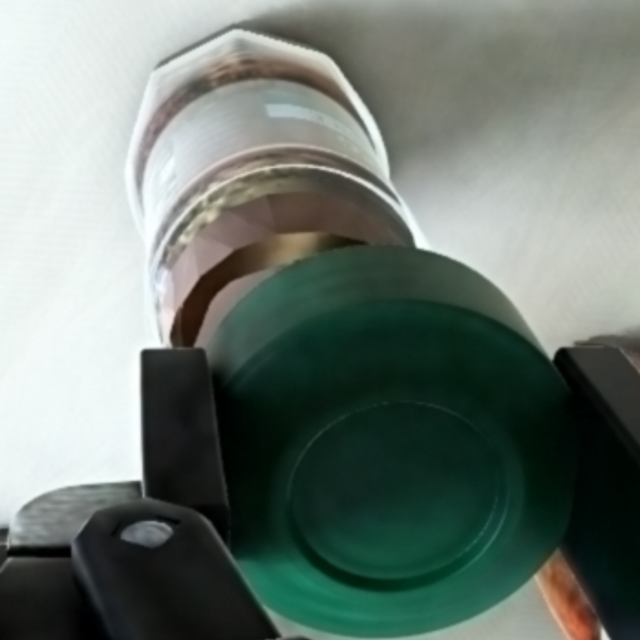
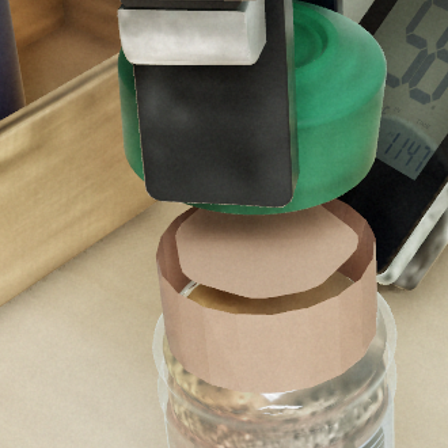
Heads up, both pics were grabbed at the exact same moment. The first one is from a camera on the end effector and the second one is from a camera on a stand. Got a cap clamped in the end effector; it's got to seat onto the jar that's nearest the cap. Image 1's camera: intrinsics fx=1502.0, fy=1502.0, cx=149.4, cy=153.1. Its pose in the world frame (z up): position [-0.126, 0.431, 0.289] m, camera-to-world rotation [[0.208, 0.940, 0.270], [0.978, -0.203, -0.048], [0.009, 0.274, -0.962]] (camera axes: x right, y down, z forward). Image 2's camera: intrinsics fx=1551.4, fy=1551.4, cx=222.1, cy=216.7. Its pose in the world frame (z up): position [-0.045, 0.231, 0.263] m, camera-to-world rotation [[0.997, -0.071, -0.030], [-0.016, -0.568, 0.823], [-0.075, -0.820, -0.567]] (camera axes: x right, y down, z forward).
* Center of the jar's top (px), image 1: [304, 367]
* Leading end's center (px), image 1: [367, 402]
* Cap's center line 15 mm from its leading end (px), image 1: [389, 475]
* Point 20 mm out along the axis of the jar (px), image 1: [324, 441]
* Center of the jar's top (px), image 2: [263, 240]
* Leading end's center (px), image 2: [249, 143]
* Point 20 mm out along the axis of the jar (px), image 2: [255, 135]
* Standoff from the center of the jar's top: 14.9 mm
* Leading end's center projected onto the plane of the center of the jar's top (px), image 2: [255, 220]
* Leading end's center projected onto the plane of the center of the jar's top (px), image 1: [349, 350]
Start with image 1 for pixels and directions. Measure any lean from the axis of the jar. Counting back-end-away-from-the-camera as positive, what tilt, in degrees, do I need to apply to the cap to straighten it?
-5 degrees
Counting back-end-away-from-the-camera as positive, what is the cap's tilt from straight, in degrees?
5 degrees
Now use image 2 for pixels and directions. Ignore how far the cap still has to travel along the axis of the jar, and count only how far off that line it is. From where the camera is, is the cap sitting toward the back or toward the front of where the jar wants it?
back
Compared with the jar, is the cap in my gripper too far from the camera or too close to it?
It's too far from the camera.
